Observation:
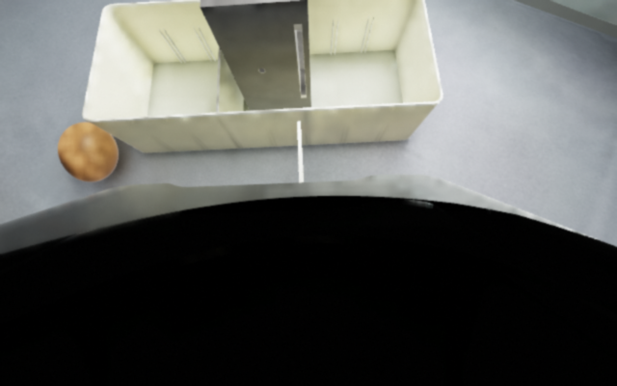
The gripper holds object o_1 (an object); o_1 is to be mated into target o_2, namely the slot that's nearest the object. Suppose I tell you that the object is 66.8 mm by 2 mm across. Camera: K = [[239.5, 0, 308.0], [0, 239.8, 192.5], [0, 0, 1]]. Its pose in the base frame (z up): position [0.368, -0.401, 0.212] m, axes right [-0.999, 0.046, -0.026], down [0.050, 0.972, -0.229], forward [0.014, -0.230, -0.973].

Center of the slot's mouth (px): [301, 68]
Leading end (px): [300, 148]
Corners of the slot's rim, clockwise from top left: [294, 30], [301, 29], [306, 94], [301, 95]
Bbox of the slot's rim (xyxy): [294, 29, 306, 95]
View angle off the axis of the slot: 49.2°
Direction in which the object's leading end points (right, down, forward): [-0.04, -0.95, 0.32]
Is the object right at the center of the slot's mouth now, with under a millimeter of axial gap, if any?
No
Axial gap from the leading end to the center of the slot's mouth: 69 mm
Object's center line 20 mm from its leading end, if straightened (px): [301, 173]
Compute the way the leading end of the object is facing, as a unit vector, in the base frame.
[0.00, -1.00, -0.09]
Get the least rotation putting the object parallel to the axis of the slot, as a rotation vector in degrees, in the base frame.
[-5, 0, 0]
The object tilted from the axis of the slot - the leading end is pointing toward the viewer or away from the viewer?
Away
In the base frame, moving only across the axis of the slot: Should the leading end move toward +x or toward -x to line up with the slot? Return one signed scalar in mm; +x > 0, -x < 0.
-3
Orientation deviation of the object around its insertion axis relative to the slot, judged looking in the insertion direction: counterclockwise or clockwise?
clockwise
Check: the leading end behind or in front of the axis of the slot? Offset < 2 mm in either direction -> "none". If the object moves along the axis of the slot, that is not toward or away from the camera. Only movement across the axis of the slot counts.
none
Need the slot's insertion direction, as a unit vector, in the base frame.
[0.00, -1.00, 0.00]
